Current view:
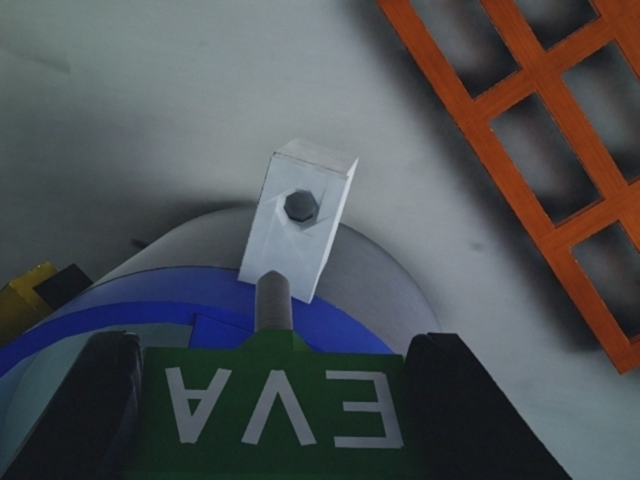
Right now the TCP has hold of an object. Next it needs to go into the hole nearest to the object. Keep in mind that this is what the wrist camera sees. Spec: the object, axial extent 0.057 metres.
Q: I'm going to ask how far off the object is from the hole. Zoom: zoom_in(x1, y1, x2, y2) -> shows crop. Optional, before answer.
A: zoom_in(120, 180, 360, 420)
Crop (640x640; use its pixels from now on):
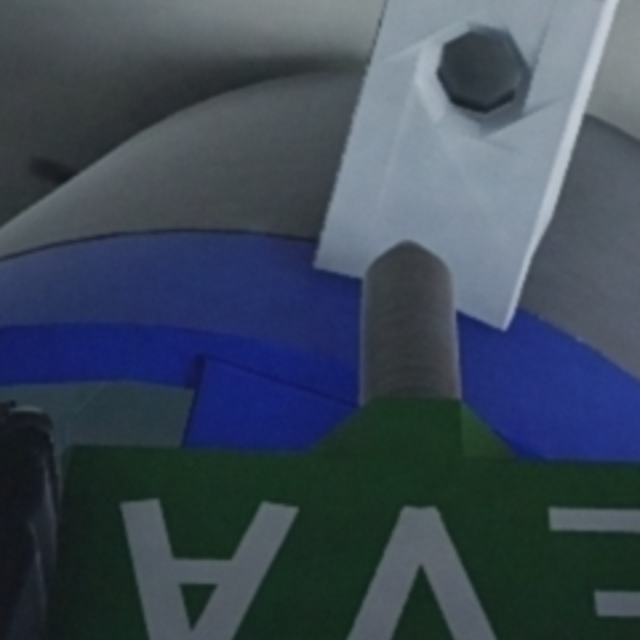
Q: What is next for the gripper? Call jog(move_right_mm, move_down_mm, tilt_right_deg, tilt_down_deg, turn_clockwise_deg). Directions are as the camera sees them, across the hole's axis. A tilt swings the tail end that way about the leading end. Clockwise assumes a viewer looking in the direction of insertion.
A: jog(-1.7, -4.5, -12, -10, 0)
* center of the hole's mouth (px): (471, 80)
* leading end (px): (407, 252)
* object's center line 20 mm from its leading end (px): (410, 411)
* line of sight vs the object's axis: 28 degrees
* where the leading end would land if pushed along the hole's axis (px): (491, 132)
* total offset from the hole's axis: 4.8 mm
